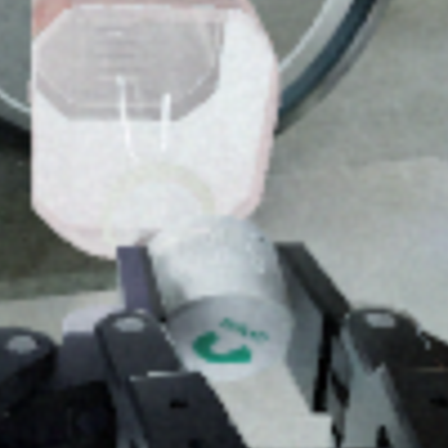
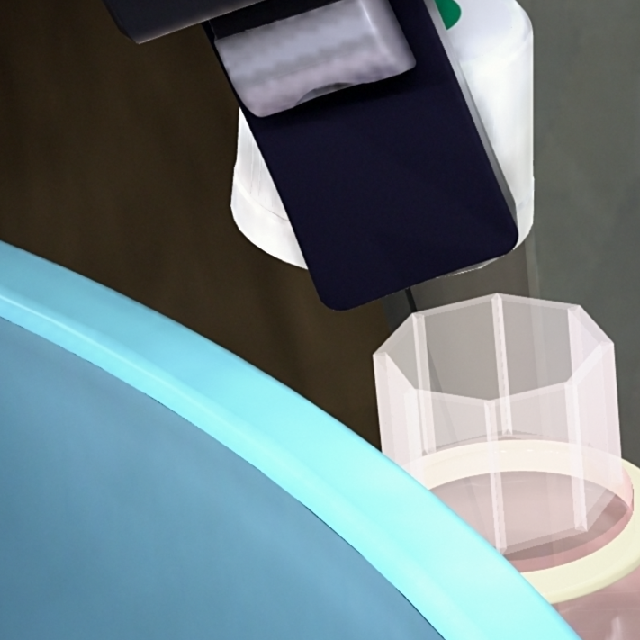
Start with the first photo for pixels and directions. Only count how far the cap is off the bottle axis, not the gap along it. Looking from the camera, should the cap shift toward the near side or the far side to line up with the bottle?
Far side
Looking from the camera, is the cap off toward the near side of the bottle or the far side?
Near side
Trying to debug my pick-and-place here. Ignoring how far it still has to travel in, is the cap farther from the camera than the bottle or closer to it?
Closer
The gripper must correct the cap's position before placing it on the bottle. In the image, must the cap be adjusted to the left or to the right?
To the left
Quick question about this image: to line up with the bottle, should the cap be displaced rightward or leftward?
It should be displaced leftward.
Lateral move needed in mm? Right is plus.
-9.0 mm
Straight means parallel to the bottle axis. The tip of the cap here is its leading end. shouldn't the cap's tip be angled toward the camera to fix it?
no
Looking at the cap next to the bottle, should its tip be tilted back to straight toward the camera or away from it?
Its tip should be tilted back away from the camera.
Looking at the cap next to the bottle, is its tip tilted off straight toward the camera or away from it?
Its tip is tilted off toward the camera.
